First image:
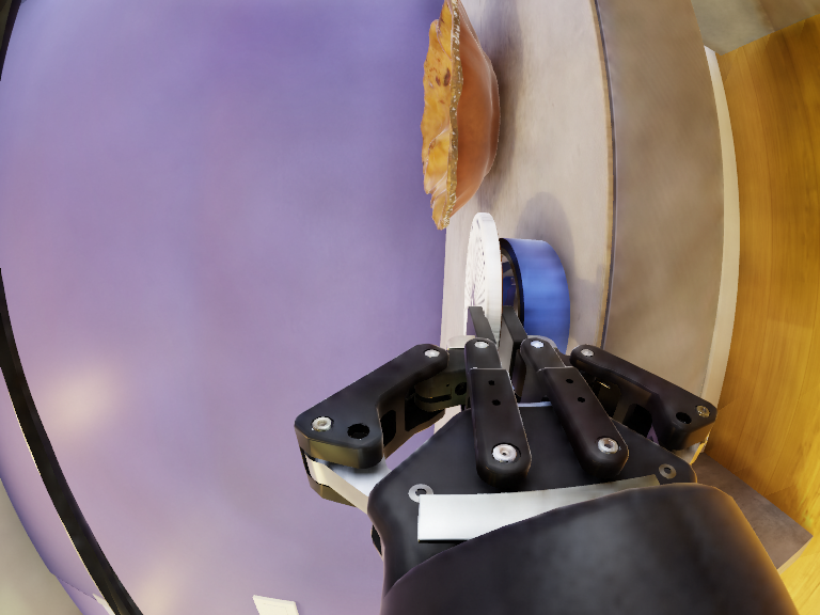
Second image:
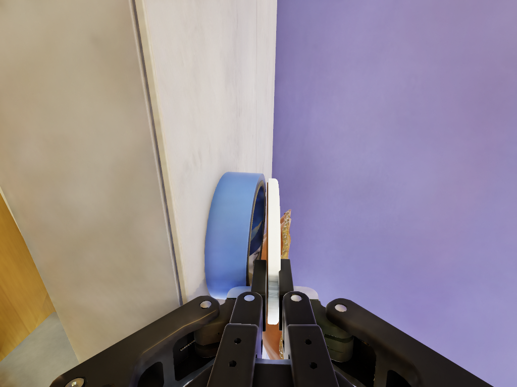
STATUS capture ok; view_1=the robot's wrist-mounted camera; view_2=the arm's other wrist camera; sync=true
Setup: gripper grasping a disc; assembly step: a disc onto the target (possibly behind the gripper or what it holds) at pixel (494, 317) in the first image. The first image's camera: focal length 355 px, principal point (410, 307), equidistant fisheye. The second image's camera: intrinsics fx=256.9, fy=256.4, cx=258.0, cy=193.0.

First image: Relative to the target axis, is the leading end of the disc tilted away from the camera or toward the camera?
toward
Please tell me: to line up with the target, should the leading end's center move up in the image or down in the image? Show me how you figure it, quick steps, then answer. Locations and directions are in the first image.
Leading end at (485, 303), target at (494, 317)
Gap along the axis ≈ 6.6 mm
Pushed straight on, it lands at (496, 304)
Its miss has a component of 13.5 px up in the image
Scale that way ≈ 1.7 px/mm
Offset = 13.5 / 1.7 = 7.9 mm
=> down
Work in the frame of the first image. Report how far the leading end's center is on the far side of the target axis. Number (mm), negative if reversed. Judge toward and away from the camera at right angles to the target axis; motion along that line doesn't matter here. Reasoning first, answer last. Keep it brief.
The first image: leading end at (485, 303), target at (494, 317)
The second image: leading end at (266, 247), target at (258, 234)
Let g be the gap along the axis, d the offset away from the first image's camera, and s the offset downward in the first image
s ≈ -7.9 mm
In the first image it looks 5.0 mm out along the axis: 0.96 g + 0.29 d + 0.01 s = 5.0
In the second image it looks 8.7 mm across the axis (down is positive): -0.69 d - 0.72 s = 8.7
Solving: g = 6.6 mm, d = -4.4 mm
=> -4.4
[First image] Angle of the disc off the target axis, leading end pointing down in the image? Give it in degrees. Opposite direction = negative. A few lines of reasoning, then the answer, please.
Leading end at (485, 303)
10 mm back along its center line: (468, 303)
If it were straight, that would be at (469, 303)
The difference has a component of 0.0 px up in the image
At about 1.73 px/mm, that's 0.0 / 1.73 = 0.0 mm
Its rear end leans asin(0.0 / 10) = 0° that way
=> 0
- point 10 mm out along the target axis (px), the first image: (477, 317)
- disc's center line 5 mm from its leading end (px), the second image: (273, 247)
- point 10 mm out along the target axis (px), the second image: (271, 236)
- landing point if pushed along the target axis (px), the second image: (258, 246)
